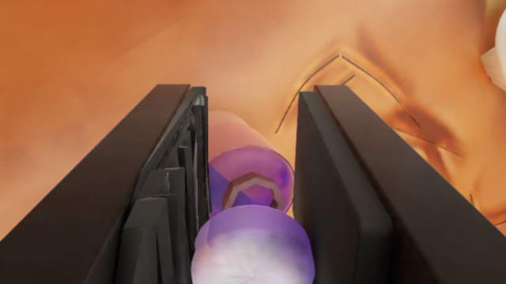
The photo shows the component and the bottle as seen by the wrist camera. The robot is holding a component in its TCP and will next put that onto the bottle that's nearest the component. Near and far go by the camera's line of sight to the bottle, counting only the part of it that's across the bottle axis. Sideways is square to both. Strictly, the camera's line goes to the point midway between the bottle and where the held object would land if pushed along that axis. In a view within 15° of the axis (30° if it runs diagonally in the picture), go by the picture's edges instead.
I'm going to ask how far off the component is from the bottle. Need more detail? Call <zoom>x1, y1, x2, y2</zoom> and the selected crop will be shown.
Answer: <zoom>130, 64, 350, 284</zoom>
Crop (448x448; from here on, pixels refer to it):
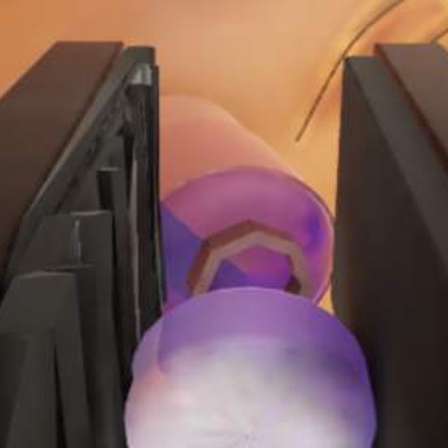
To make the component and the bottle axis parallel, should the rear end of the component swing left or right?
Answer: Right
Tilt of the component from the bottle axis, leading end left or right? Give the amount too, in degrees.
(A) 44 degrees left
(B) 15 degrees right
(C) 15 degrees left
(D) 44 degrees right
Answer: B
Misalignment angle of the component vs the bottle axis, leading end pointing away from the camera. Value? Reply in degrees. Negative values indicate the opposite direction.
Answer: -1
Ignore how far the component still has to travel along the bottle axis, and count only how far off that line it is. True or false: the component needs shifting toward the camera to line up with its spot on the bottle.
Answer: False
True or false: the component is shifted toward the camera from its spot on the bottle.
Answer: True
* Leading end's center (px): [249, 369]
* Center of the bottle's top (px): [255, 290]
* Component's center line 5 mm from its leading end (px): [250, 414]
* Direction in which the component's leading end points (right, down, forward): [-0.01, -0.39, 0.92]
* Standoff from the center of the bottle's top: 23.8 mm
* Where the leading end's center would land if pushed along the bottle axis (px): [194, 253]
